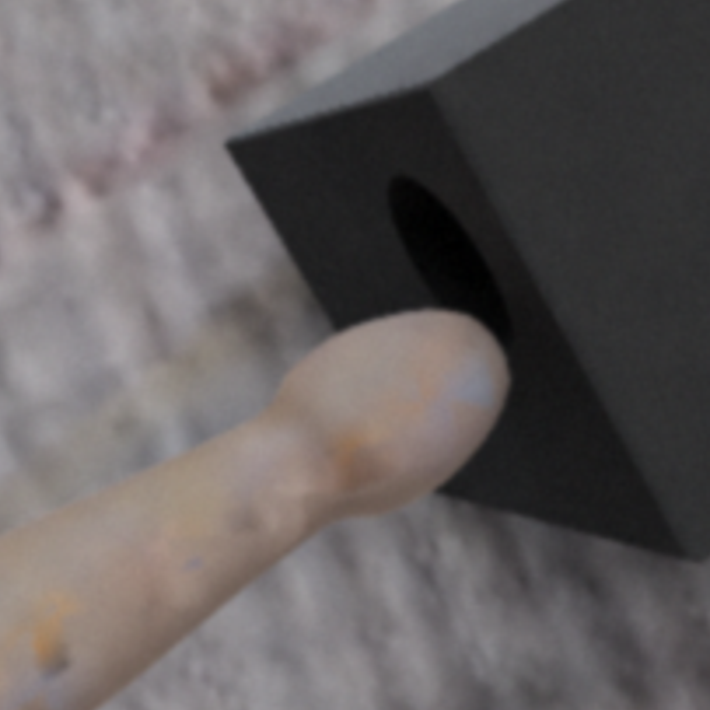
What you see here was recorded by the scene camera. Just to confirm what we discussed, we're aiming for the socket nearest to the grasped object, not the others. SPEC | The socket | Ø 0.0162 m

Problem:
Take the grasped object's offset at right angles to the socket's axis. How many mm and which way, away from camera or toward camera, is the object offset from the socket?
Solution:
5.2 mm toward the camera.
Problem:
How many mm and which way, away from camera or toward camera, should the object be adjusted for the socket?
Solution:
5.2 mm away from the camera.
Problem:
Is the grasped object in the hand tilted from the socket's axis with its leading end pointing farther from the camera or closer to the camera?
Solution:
Farther
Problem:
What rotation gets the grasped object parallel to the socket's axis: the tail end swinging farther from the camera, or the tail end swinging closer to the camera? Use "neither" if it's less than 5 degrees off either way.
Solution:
Farther
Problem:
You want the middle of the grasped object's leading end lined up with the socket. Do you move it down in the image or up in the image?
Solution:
Up
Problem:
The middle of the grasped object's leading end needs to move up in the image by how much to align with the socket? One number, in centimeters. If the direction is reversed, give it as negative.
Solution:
0.69
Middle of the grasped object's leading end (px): (491, 347)
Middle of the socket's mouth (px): (449, 266)
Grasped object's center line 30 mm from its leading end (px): (161, 553)
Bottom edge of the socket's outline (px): (506, 353)
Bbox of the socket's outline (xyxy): [388, 174, 512, 353]
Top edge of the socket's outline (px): (391, 178)
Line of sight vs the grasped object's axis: 66 degrees
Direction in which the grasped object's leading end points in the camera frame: [0.76, -0.53, 0.39]
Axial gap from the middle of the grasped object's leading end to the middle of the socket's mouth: 0.24 cm
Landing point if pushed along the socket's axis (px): (516, 330)
